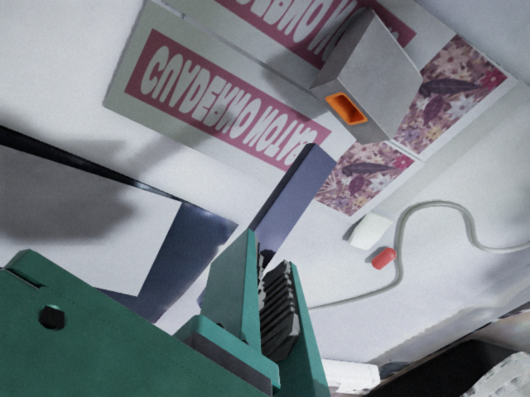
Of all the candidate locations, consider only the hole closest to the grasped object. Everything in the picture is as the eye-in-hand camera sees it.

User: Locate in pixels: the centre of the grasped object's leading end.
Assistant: [322, 152]

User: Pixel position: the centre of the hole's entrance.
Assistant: [346, 109]

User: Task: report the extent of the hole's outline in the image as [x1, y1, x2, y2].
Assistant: [326, 94, 365, 123]

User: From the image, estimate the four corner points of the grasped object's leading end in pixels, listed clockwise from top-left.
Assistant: [305, 142], [316, 142], [338, 163], [328, 162]

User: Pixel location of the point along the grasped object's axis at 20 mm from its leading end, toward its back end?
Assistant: [299, 186]

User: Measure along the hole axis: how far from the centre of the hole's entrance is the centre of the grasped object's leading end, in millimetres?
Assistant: 29.4 mm

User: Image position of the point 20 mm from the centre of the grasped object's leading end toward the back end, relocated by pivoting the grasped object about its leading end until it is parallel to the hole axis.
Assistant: [302, 185]

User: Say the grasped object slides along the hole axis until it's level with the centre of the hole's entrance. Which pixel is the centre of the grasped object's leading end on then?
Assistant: [348, 107]

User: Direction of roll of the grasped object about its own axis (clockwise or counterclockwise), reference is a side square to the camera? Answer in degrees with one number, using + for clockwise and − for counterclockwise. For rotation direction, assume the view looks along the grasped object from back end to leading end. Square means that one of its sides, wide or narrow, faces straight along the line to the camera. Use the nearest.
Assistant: +25

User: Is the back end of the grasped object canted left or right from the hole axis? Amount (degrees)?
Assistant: 4° left

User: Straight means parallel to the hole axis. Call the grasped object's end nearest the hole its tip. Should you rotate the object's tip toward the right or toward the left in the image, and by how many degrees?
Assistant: Toward the left, 4°

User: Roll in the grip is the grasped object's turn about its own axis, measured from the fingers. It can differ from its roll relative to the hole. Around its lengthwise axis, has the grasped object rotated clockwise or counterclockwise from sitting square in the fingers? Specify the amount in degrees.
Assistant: 2° clockwise

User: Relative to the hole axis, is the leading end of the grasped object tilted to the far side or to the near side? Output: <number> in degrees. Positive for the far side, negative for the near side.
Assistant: -10

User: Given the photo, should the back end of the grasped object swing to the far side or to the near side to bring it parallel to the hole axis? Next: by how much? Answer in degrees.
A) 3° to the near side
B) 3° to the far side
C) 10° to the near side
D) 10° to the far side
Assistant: C

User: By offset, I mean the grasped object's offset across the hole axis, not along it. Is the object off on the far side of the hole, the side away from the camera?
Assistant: No

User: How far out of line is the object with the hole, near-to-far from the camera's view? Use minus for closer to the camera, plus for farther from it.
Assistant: -2.5 mm

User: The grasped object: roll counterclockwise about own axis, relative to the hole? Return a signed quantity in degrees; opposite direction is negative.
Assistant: +3

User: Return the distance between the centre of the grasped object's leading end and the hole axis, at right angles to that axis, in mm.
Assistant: 2.6
